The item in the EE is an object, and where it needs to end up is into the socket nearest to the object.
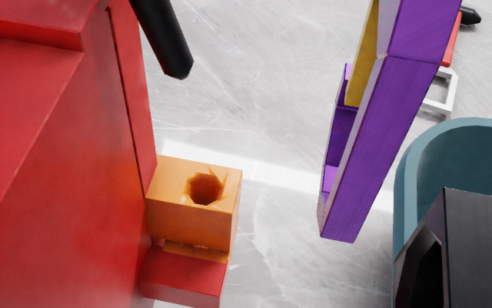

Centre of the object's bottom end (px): [182, 74]
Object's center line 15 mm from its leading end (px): [161, 27]
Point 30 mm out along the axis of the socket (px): [202, 125]
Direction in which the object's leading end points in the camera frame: [0.18, 0.50, 0.85]
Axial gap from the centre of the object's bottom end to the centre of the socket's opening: 46.9 mm
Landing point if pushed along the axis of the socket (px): [189, 187]
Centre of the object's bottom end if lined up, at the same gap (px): [201, 77]

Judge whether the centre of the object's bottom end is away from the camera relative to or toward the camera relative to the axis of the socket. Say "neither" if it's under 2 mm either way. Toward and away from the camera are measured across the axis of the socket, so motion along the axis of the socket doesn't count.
neither

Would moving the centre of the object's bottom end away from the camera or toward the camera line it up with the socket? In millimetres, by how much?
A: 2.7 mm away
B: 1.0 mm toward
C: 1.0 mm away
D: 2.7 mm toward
B

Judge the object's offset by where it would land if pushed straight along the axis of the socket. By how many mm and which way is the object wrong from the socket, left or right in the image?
4.3 mm left

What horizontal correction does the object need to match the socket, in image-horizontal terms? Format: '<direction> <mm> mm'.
right 4.3 mm

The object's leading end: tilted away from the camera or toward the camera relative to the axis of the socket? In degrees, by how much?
Away, 5°

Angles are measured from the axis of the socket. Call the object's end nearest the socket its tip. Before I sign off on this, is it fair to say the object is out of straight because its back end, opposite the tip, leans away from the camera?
No
